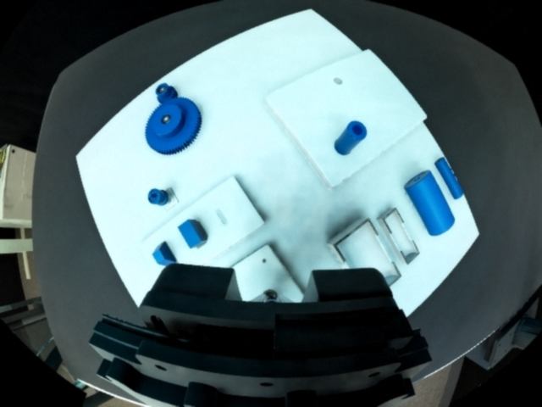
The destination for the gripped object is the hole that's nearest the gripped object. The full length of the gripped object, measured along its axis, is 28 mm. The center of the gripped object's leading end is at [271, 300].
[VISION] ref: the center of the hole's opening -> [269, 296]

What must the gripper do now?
Tilt the gripped object's back end 8 degrees away from the camera, pivoting on its leading end. Shift the gripped object 1.7 mm left and 3.8 mm towards the camera. Then push it straight in.
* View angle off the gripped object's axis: 13 degrees
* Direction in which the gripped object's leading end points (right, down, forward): [0.02, 0.23, 0.97]
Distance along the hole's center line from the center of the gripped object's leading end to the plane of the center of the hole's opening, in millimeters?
Can't tell exactly from this far: about 0 to 9 mm. A closer look would settle it.
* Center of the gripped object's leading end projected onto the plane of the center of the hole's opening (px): [271, 300]
